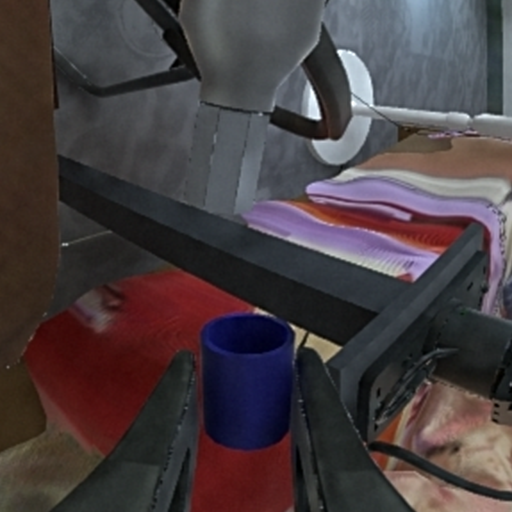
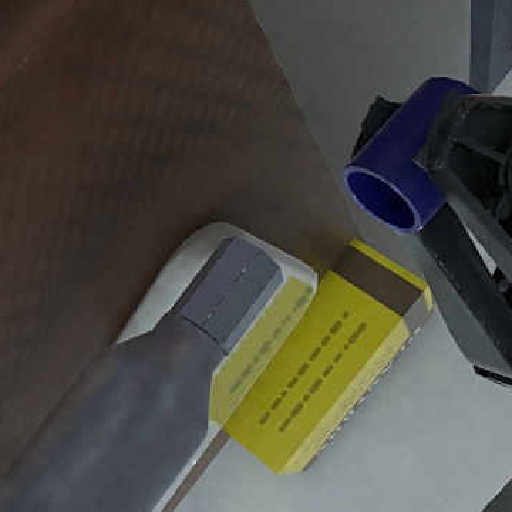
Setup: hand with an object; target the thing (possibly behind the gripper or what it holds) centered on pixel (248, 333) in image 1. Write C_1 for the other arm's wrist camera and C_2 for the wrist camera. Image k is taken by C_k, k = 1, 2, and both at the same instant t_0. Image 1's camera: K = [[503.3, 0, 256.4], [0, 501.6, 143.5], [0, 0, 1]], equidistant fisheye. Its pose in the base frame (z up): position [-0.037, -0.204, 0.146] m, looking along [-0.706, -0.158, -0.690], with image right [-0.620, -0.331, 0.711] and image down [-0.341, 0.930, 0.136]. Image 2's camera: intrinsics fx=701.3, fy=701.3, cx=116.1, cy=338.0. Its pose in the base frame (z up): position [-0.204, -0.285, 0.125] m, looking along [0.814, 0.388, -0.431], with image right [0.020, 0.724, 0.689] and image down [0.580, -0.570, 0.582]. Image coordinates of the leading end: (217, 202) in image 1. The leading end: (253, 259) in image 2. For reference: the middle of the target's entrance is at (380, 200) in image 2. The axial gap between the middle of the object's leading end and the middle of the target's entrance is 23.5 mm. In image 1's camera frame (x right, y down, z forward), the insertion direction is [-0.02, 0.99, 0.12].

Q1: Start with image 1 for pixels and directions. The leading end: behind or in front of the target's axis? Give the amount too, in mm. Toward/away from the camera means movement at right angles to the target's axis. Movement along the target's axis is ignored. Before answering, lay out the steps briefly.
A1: Image 1: leading end at (217, 202), target at (248, 333)
Image 2: leading end at (253, 259), target at (380, 200)
Let g be the gap along the axis, d the offset away from image 1's camera, and s the offset to the right in image 1
s ≈ -5.8 mm
In image 1 it looks 24.6 mm out along the axis: 0.88 g + 0.48 d + 0.02 s = 24.6
In image 2 it looks -10.1 mm across the axis (right is positive): -0.9 d + 0.43 s = -10.1
Solving: g = 23.5 mm, d = 8.5 mm
=> Behind, 8.5 mm
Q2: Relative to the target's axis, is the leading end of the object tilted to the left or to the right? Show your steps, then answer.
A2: Leading end at (217, 202)
30 mm back along its center line: (245, 44)
If it were straight, that would be at (219, 42)
The difference has a component of 25.4 px to the right
At about 5.49 px/mm, that's 25.4 / 5.49 = 4.6 mm
Its back end leans asin(4.6 / 30) = 9° that way, so its leading end points to the left
=> Left
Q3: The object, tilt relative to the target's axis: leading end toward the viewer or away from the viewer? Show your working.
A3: If it were straight, the object would be seen about 76° from end-on
It's seen about 74° from end-on
Its back end leans 76 - 74 = 2° toward the viewer, so its leading end points away from the viewer
=> Away
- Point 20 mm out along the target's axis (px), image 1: (249, 233)
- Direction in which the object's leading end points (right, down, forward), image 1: [-0.18, 0.97, 0.16]
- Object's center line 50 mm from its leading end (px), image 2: (94, 472)
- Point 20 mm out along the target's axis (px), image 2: (308, 279)
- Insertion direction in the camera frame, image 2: [0.68, -0.74, 0.00]
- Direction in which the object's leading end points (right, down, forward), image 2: [0.60, -0.79, 0.14]
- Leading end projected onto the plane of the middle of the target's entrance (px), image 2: (336, 168)
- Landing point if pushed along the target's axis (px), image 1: (218, 314)
